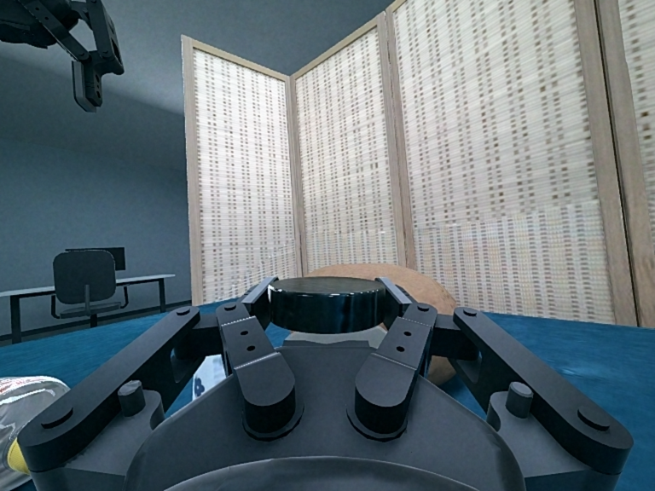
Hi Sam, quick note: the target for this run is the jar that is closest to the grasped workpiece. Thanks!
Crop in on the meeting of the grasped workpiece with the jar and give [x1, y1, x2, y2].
[210, 250, 420, 460]
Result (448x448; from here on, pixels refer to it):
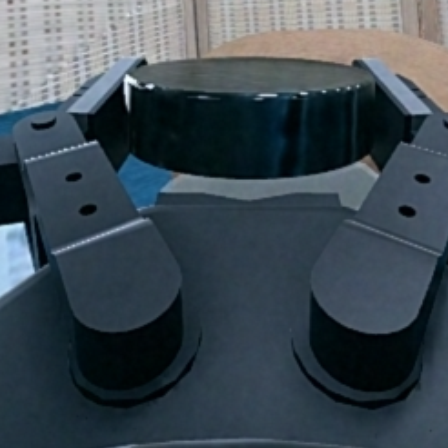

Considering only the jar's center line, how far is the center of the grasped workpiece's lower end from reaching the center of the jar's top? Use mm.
12 mm

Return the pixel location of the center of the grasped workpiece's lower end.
(249, 135)

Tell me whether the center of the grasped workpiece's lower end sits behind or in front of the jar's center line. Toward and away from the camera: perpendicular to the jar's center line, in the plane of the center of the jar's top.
behind

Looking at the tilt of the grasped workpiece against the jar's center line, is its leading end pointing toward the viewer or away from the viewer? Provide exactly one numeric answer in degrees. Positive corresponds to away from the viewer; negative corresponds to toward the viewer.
1

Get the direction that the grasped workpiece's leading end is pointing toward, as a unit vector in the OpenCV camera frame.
[-0.01, 1.00, -0.01]

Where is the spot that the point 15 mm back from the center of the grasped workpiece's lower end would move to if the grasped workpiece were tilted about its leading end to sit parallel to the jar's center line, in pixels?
(244, 79)

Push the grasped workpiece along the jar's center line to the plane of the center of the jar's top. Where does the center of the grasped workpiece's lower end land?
(253, 180)

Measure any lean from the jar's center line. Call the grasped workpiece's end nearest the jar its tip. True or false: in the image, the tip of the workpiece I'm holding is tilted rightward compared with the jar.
False

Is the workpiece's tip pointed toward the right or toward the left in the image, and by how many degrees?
Toward the left, 5°

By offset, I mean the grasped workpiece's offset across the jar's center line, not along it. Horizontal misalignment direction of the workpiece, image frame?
left

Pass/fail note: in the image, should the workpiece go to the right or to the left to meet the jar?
To the right

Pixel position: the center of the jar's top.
(268, 182)

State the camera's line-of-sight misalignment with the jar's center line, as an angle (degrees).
71°
